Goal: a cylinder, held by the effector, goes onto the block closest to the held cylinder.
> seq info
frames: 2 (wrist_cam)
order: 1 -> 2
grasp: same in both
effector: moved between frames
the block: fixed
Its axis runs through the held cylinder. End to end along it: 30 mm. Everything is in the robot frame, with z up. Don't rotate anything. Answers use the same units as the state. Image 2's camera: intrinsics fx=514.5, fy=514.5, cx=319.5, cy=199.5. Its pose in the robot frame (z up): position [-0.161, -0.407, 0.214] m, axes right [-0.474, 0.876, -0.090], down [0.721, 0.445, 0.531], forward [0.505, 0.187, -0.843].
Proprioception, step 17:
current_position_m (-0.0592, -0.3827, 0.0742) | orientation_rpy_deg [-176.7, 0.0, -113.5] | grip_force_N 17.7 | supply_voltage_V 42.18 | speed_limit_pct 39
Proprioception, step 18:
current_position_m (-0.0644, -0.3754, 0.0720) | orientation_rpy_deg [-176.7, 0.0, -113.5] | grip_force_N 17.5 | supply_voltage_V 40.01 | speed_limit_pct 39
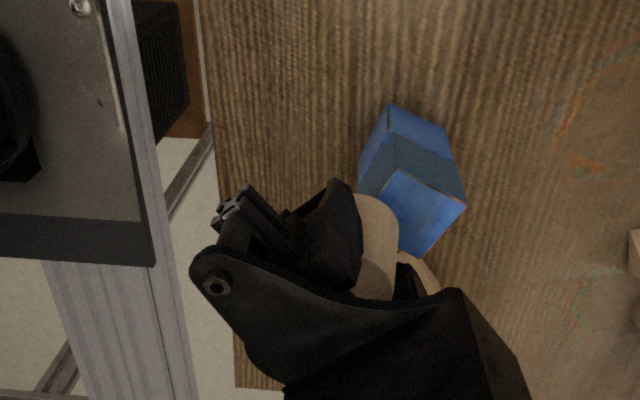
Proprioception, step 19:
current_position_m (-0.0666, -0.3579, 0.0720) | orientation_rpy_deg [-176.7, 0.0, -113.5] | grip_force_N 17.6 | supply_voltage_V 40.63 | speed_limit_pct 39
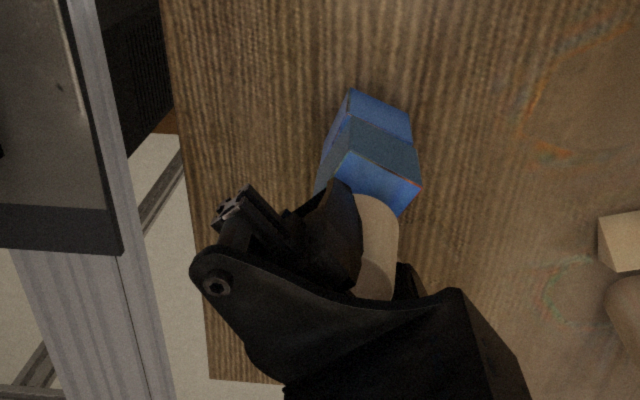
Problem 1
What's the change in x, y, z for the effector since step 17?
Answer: (-0.0074, 0.0248, -0.0022)
